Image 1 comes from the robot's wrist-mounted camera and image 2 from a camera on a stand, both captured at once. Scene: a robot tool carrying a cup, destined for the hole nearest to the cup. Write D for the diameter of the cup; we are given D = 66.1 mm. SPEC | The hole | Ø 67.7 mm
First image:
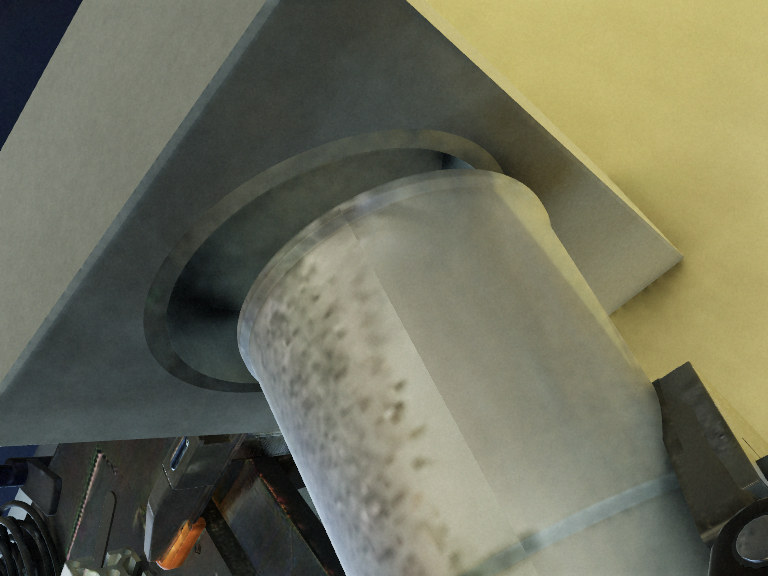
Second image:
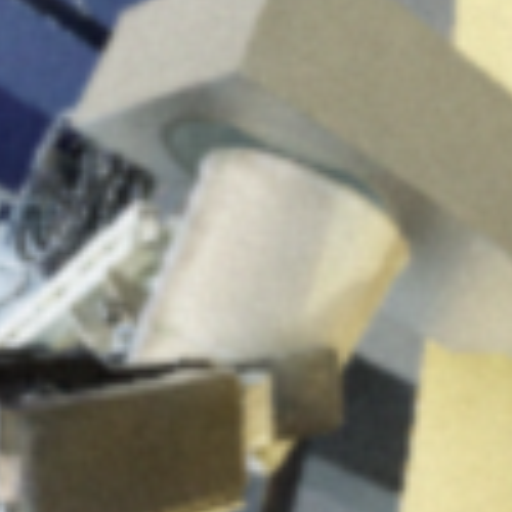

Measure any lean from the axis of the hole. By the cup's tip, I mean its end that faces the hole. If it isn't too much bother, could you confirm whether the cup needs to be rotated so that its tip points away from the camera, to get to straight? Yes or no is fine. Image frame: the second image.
No
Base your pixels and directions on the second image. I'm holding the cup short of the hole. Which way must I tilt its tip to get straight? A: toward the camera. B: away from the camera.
A
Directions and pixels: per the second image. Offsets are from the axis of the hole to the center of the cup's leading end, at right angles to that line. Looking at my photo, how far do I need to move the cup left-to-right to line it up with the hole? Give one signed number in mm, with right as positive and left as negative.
-10 mm
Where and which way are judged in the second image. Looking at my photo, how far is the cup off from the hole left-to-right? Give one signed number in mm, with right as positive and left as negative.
+10 mm
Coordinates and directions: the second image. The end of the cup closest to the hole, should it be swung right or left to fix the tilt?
It should be swung left.
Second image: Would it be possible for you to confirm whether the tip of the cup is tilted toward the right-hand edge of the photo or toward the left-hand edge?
It is tilted toward the right-hand edge.
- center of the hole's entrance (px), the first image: (345, 285)
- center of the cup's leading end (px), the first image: (401, 298)
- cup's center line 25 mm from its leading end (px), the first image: (458, 404)
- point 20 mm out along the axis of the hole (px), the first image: (390, 369)
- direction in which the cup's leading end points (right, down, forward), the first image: [-0.38, -0.73, 0.56]
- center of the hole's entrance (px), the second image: (279, 181)
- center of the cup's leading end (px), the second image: (304, 212)
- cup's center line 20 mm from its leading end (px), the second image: (275, 272)
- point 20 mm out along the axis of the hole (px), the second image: (254, 243)
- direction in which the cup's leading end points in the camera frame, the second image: [0.49, -0.83, 0.27]
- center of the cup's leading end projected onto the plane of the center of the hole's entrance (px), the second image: (311, 194)
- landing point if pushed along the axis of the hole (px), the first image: (388, 277)
